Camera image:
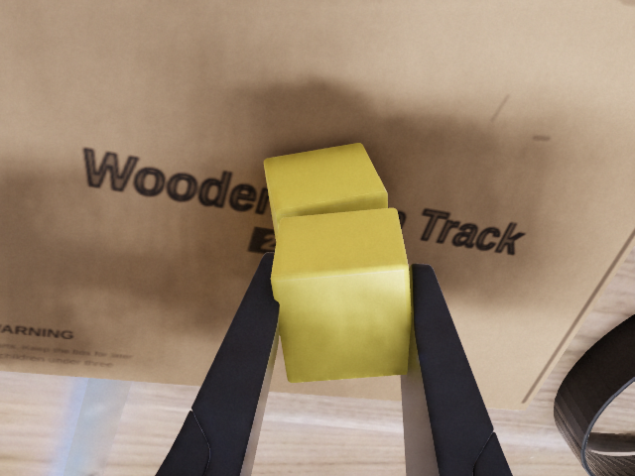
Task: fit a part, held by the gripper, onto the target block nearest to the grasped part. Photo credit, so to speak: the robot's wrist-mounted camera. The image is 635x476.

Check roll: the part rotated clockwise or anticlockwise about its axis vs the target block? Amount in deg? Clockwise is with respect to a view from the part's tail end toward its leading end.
0°
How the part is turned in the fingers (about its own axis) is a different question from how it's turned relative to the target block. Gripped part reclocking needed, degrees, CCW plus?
-11°
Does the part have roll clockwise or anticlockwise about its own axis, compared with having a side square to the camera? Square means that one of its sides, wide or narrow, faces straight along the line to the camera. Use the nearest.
Anticlockwise
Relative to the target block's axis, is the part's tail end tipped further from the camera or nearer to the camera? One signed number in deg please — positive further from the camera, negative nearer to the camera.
-11
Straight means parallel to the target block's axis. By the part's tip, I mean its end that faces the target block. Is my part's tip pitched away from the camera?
Yes.
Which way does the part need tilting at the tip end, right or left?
Left
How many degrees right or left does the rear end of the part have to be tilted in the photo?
9° right.
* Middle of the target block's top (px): (336, 248)
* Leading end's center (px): (343, 262)
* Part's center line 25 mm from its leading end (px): (345, 327)
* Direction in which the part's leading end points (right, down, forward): [0.02, -0.46, 0.89]
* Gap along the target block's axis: 6.3 mm
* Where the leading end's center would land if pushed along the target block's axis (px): (337, 246)
